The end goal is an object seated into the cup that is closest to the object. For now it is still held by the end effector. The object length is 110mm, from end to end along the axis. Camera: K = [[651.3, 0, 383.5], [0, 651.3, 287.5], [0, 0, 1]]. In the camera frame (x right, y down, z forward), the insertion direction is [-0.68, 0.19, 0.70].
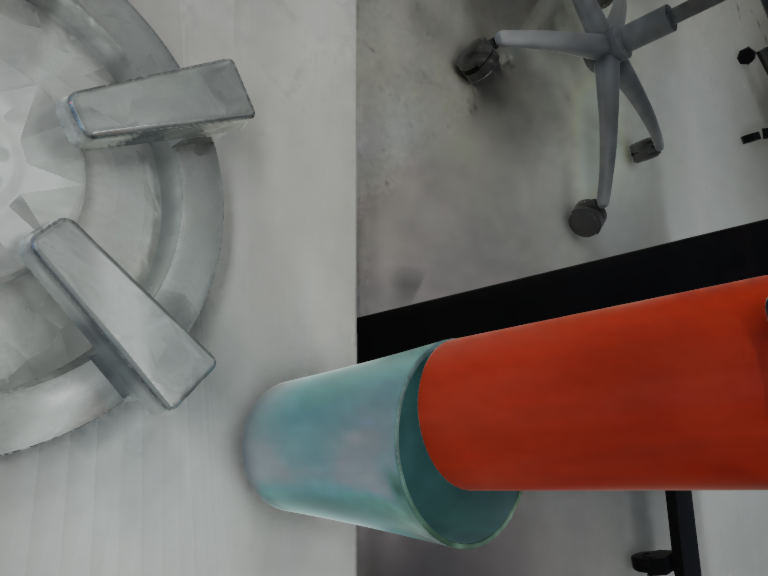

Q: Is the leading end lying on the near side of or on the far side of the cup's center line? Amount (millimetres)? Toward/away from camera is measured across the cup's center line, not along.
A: 2.4 mm to the near side

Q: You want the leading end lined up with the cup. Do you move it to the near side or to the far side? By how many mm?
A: 2.4 mm to the far side

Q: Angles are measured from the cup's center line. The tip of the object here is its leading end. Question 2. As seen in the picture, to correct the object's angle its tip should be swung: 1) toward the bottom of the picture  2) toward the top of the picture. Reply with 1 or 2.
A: 2

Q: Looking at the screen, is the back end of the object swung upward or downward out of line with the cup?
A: upward

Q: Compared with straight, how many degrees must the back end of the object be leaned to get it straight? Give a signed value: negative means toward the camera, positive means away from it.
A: -3.8°

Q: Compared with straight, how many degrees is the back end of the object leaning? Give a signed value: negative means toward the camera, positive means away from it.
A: +3.8°

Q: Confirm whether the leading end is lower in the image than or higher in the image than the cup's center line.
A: higher

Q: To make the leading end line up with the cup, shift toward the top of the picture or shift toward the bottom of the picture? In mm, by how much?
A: 6.0 mm down

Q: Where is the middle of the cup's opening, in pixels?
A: (468, 439)

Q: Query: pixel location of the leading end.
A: (463, 413)

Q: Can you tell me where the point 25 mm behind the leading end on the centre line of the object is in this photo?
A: (562, 402)

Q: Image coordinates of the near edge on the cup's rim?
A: (399, 444)

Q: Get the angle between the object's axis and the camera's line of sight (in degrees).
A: 54.0

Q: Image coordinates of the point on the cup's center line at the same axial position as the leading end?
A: (472, 439)
